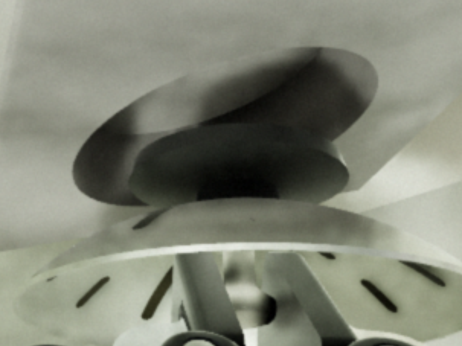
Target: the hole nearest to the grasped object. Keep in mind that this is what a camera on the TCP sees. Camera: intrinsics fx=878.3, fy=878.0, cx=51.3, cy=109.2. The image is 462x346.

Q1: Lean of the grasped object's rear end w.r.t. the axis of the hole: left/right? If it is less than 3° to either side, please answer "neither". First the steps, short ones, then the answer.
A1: Leading end at (235, 165)
30 mm back along its center line: (243, 318)
If it were straight, that would be at (290, 312)
The difference has a component of 46.3 px left
At about 5.58 px/mm, that's 46.3 / 5.58 = 8.3 mm
Its rear end leans asin(8.3 / 30) = 16° that way, so its leading end points right
Answer: left
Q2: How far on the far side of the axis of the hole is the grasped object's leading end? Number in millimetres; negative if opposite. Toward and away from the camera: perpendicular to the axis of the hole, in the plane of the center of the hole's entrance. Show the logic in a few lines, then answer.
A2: Leading end at (235, 165), hole at (223, 137)
Gap along the axis ≈ 6.9 mm
Pushed straight in, it lands at (223, 135)
Its miss has a component of 1.9 px toward the camera
Scale that way ≈ 1.94 px/mm
Offset = 1.9 / 1.94 = 1.0 mm
Answer: -1.0
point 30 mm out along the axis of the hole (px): (276, 277)
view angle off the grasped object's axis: 68°
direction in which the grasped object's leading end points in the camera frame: [0.04, -0.90, 0.43]
